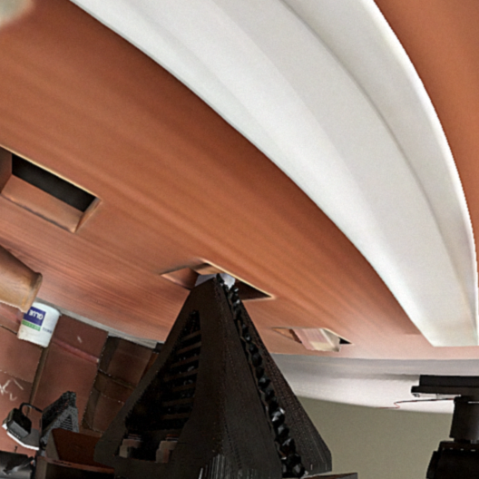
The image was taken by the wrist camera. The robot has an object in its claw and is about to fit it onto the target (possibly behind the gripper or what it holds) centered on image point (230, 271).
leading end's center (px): (217, 276)
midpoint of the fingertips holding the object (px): (212, 285)
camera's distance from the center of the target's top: 12.3 cm
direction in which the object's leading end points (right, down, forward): [0.32, -0.91, 0.25]
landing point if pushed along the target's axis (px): (219, 268)
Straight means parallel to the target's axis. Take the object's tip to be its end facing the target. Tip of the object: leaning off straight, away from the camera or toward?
Toward
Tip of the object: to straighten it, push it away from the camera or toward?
Away
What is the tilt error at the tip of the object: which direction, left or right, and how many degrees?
Right, 3.6°
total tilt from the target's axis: 5.3°
